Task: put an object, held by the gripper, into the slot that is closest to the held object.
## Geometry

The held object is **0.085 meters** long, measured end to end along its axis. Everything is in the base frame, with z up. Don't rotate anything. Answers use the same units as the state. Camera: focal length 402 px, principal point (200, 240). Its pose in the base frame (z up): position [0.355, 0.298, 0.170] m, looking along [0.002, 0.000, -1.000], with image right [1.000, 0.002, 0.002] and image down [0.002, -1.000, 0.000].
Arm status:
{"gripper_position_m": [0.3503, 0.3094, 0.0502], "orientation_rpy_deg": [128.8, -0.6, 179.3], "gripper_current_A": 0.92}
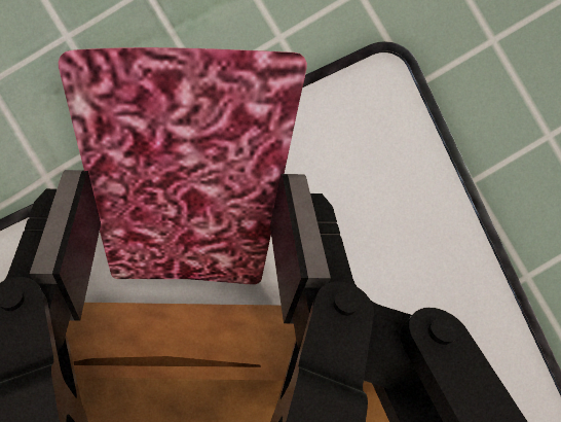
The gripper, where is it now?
[0.3503, 0.3094, 0.0502]
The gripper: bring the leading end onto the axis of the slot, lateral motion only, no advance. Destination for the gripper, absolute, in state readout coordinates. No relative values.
[0.3451, 0.2923, 0.0803]
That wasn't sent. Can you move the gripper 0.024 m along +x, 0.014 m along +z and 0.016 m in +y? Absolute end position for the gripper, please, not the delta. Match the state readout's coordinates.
[0.3743, 0.3254, 0.0642]
